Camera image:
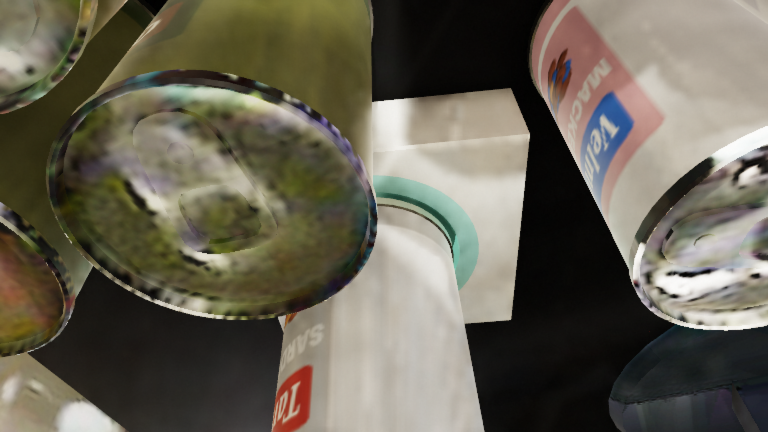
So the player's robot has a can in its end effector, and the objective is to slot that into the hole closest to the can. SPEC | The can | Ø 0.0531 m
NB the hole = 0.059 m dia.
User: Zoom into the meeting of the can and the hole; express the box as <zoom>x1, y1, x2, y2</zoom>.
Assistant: <zoom>160, 42, 550, 432</zoom>
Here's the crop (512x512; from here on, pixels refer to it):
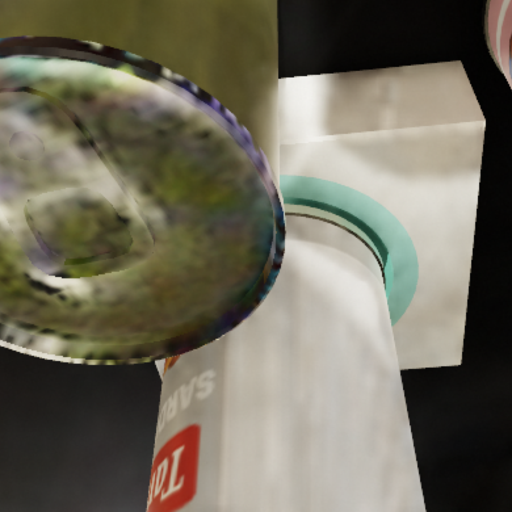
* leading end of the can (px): [279, 284]
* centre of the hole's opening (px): [281, 284]
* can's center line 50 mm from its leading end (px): [284, 468]
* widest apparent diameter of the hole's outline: 226 px
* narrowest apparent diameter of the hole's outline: 156 px
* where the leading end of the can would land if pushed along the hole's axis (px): [278, 269]
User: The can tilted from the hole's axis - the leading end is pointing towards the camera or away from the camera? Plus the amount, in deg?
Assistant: towards, 0.2°
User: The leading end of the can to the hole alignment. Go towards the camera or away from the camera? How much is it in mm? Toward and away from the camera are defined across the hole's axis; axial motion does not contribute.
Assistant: away, 5 mm
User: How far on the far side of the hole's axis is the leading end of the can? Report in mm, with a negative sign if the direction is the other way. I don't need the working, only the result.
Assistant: -5
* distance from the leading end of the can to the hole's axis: 5 mm
